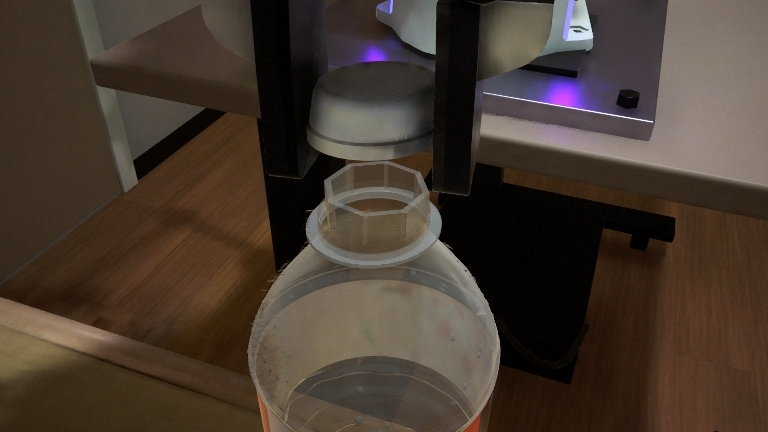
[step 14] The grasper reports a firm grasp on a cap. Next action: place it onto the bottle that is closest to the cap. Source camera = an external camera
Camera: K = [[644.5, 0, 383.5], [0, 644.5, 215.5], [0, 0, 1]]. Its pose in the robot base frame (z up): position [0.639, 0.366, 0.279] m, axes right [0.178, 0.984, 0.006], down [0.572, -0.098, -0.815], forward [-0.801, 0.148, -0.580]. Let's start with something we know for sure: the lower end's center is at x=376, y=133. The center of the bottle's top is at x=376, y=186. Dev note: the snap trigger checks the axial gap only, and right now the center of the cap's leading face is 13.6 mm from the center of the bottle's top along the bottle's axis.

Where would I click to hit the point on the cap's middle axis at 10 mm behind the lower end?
x=376, y=87

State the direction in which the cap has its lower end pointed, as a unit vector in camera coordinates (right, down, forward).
[0.00, 0.86, 0.52]

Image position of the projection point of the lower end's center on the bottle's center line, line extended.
x=376, y=132

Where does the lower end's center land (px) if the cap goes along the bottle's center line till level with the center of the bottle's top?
x=376, y=187

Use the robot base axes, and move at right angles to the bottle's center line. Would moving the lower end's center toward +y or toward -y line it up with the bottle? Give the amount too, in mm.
0.0 mm

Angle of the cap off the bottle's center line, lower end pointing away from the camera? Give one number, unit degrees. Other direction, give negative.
-4.3

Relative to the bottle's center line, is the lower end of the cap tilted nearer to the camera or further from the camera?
nearer

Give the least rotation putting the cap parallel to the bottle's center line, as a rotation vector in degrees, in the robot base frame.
[0, 4, 0]

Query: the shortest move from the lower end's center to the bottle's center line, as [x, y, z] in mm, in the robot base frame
[-0.6, 0.0, 0.0]

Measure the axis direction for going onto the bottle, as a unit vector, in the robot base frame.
[0.00, 0.00, -1.00]

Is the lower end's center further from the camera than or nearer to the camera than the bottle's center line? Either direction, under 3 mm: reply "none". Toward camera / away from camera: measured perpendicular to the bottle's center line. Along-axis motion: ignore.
none

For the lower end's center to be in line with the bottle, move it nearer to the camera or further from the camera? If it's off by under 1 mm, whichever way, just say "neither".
neither

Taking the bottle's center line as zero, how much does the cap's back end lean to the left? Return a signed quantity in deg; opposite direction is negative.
0.5

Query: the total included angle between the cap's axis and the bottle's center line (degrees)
4.3 deg
